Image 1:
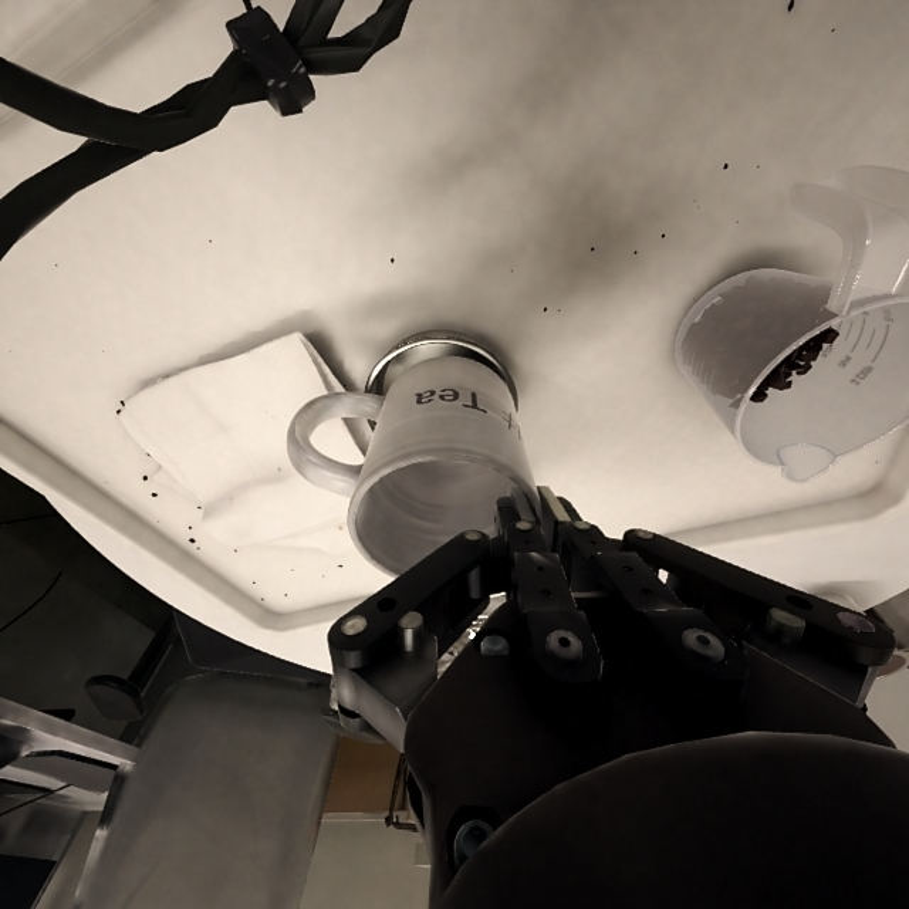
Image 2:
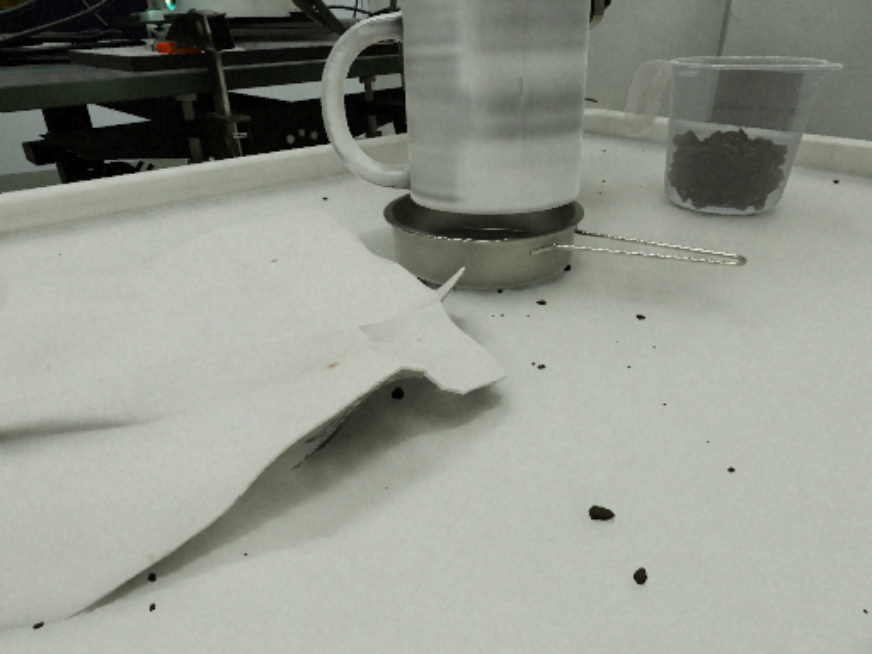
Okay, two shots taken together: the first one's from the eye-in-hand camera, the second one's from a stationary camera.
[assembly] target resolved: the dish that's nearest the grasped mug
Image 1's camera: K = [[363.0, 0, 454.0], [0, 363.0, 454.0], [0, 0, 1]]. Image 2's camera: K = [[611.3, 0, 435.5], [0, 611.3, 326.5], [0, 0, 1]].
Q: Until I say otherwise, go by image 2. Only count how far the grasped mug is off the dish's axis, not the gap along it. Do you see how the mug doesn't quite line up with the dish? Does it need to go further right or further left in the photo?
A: It needs to go further left.
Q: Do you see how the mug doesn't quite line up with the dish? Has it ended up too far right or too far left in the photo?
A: It's ended up too far right.
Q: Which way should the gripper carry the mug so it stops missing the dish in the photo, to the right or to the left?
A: It should carry it to the left.
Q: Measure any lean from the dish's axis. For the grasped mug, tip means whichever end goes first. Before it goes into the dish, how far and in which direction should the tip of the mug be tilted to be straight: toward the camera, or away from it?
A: 3° away from the camera
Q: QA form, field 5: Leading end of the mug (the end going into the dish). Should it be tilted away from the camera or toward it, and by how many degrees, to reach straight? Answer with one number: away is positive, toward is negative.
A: 3°
